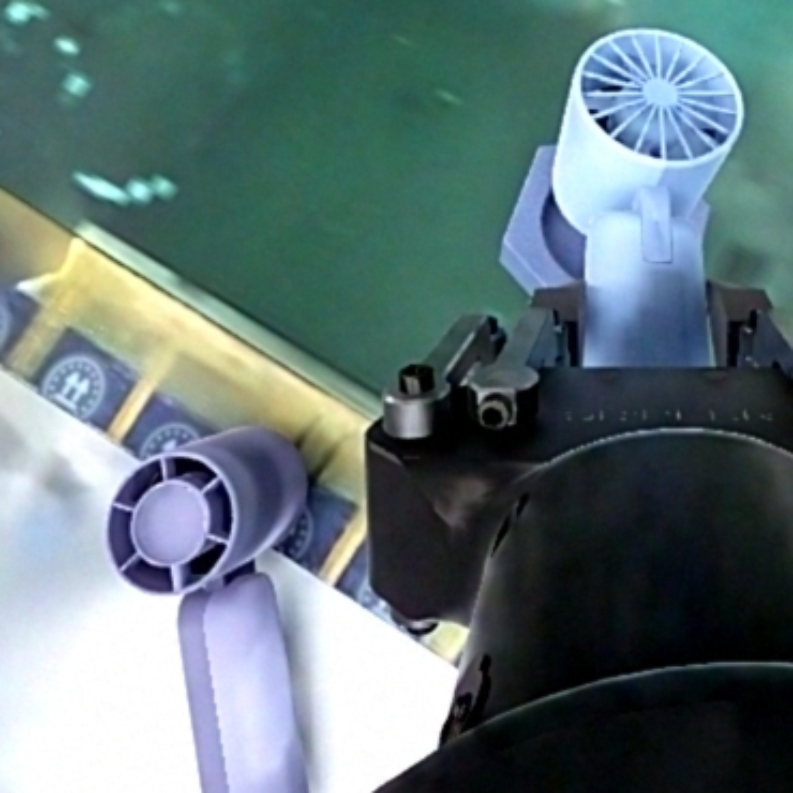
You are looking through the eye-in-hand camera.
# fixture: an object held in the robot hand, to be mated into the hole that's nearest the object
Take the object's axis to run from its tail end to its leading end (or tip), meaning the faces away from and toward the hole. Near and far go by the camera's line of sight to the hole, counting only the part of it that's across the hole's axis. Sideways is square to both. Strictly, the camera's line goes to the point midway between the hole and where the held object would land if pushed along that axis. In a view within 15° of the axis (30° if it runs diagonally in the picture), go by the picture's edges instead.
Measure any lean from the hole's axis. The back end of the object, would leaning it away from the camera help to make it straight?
No
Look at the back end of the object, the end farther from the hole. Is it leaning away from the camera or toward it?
Away
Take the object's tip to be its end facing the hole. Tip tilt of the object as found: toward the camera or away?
As found, the tip is tilted 8° toward the camera.
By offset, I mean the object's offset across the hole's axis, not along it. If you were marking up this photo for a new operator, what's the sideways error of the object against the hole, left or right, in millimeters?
Left, 2.1 mm
